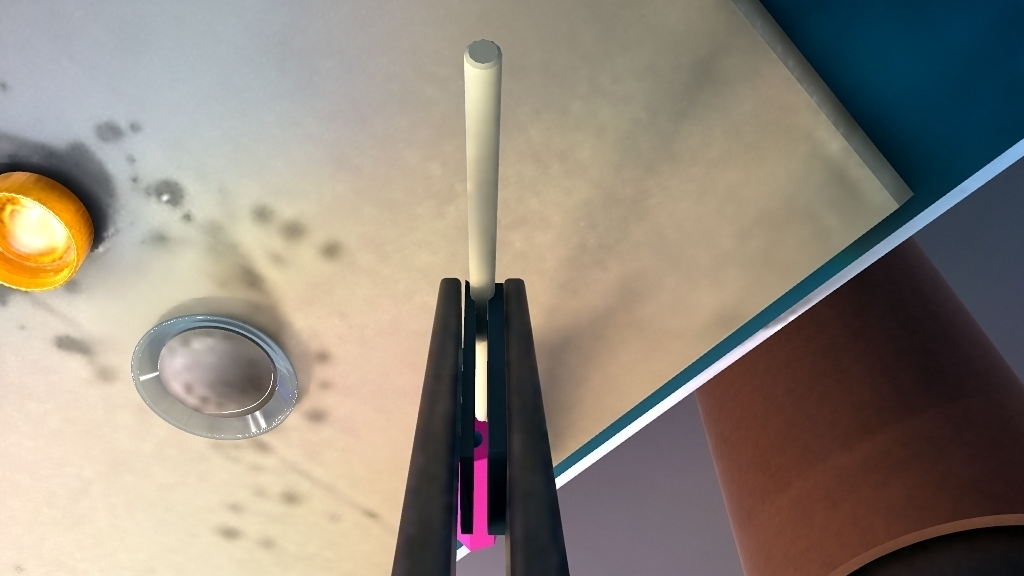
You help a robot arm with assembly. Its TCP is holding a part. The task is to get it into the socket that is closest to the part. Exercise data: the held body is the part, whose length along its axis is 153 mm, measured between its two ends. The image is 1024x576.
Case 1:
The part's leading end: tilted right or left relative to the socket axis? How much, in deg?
0°
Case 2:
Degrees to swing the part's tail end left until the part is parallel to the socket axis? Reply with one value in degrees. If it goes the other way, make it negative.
0
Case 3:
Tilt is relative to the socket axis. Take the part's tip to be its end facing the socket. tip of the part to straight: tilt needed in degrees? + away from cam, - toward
-15°
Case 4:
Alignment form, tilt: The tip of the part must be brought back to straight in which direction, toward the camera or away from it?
The tip must be brought back 15° toward the camera.
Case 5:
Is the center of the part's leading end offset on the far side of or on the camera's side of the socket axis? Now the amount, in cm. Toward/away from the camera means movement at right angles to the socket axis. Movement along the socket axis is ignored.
far side, 0.19 cm
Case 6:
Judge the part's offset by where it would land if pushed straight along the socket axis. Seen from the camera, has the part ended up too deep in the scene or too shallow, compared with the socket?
Too deep
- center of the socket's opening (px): [472, 439]
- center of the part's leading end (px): [482, 416]
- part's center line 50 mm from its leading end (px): [482, 354]
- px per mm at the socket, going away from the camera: 3.1
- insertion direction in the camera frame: [-0.01, 0.63, 0.77]
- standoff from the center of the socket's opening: 0.91 cm
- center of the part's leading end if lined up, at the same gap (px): [471, 422]
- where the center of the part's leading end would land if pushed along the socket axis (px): [482, 432]
